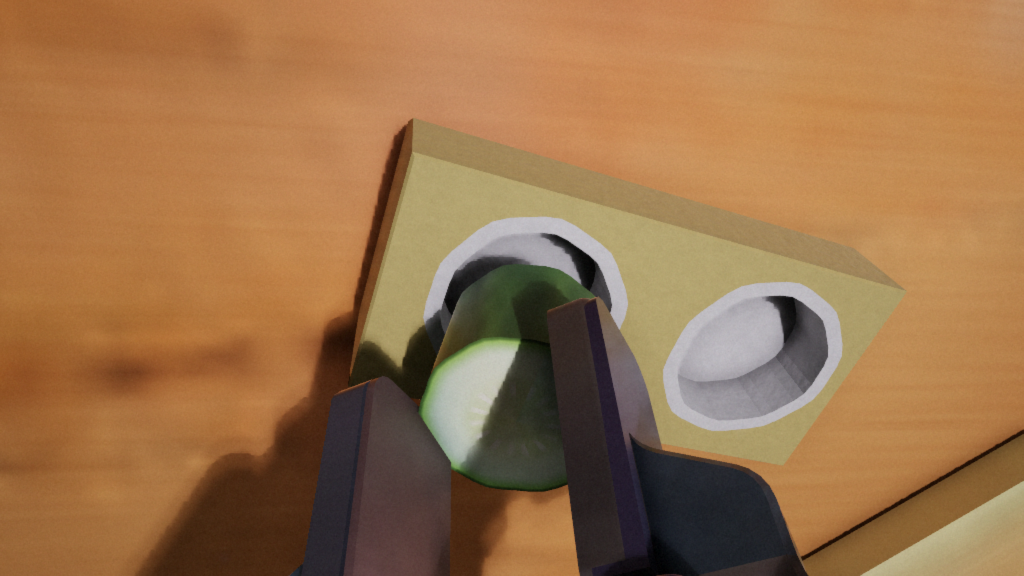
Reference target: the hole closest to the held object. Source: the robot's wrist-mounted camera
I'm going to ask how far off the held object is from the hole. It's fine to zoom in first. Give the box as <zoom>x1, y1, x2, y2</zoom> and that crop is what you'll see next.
<zoom>430, 200, 730, 500</zoom>
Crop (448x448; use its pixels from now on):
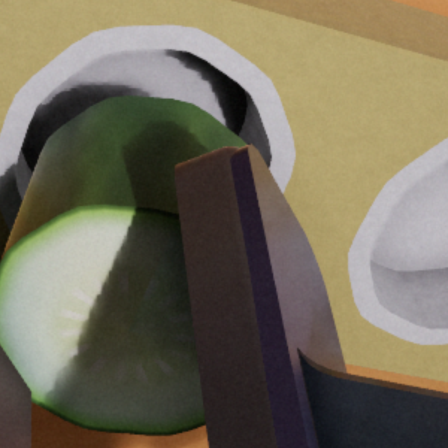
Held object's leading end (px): (148, 207)
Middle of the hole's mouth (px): (144, 165)
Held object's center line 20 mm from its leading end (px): (130, 312)
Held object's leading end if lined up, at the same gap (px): (150, 190)
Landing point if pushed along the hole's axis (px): (142, 182)
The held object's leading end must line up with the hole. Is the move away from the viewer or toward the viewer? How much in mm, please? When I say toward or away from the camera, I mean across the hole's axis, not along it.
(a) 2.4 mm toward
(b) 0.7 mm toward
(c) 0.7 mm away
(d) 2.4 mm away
a
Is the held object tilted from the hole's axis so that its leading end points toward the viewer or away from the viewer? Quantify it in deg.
Away, 4.3°
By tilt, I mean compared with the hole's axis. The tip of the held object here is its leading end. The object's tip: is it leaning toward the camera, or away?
away
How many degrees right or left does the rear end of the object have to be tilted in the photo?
12.9° right.
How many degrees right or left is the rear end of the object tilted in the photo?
12.9° left.
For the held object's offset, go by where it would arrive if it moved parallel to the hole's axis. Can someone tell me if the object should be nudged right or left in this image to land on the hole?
It should be nudged right.
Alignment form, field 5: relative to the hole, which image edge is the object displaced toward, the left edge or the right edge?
Left edge
